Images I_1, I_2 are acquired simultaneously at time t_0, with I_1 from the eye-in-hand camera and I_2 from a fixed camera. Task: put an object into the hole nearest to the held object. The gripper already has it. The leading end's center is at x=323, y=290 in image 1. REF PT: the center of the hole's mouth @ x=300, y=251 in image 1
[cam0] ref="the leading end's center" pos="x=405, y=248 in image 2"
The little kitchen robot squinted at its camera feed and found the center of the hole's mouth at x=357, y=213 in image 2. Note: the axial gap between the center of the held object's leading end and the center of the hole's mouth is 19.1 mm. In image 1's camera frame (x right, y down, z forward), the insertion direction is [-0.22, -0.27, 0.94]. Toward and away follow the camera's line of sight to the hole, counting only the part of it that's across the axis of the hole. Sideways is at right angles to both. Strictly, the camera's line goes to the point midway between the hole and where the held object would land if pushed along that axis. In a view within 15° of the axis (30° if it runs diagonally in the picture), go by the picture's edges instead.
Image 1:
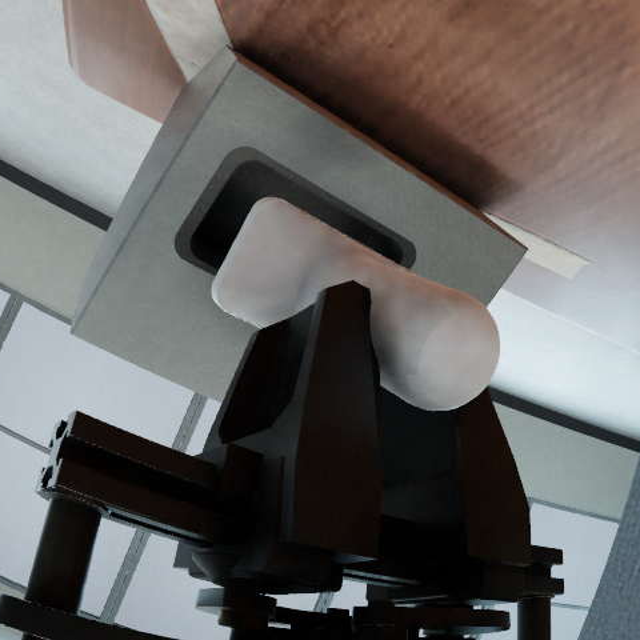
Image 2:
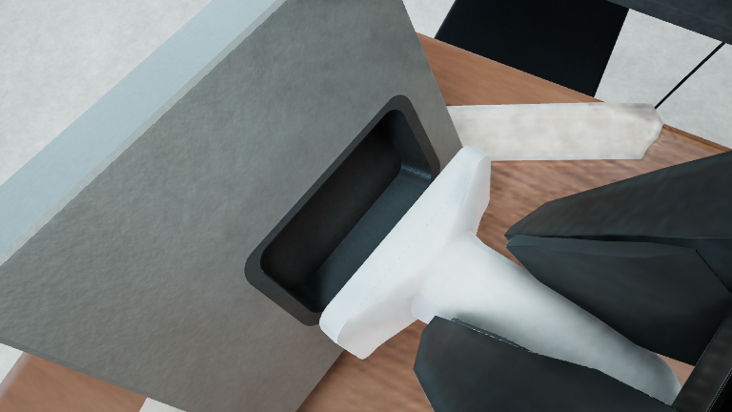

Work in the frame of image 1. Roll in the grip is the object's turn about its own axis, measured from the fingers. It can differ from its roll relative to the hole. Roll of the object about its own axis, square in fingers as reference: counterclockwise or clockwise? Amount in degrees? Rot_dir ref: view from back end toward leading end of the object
0°
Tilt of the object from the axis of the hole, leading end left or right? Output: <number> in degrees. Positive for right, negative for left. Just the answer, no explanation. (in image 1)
-15
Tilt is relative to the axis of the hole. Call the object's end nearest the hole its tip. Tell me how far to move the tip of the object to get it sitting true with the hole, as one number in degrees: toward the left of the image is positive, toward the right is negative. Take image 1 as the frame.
-15°
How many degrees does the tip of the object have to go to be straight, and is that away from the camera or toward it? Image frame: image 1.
8°, toward the camera
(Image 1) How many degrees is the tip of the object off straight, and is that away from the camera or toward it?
8°, away from the camera
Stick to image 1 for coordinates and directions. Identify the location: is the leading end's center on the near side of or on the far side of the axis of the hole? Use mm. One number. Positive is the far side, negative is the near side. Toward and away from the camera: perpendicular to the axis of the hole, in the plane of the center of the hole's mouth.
2
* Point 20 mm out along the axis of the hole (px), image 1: x=318, y=287
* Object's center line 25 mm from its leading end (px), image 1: x=377, y=318
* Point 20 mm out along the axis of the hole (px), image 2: x=414, y=244
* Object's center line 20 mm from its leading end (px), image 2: x=484, y=304
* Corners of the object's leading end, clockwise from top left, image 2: x=470, y=135, x=472, y=196, x=348, y=347, x=310, y=321
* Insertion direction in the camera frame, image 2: [-0.64, -0.32, 0.69]
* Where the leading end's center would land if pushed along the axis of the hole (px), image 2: x=351, y=218
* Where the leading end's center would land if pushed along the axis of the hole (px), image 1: x=305, y=256
